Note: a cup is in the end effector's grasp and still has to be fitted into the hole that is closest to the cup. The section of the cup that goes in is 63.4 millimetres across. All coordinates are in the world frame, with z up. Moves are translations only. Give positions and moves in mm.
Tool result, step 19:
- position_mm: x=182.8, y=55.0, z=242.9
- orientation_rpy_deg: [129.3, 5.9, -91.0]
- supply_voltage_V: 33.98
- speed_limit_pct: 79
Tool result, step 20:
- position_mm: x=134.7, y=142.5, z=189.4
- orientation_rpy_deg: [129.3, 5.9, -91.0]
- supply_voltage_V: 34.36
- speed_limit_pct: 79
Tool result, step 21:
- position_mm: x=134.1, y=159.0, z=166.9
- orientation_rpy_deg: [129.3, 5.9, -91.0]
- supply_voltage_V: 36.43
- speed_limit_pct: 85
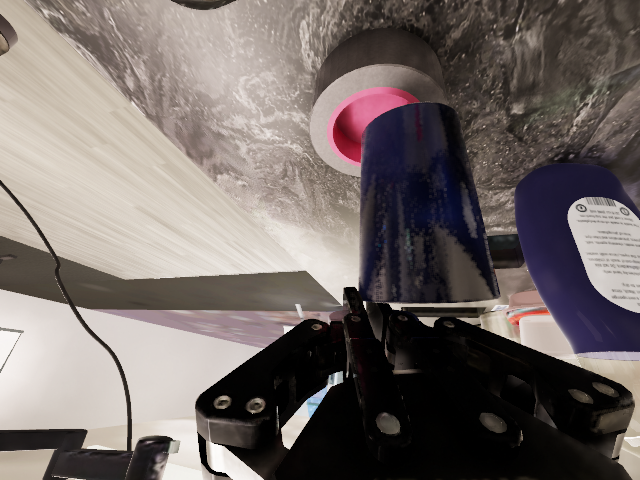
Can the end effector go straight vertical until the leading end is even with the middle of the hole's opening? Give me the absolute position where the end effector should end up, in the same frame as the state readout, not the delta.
x=134.1, y=159.0, z=145.0

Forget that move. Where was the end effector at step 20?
x=134.7, y=142.5, z=189.4
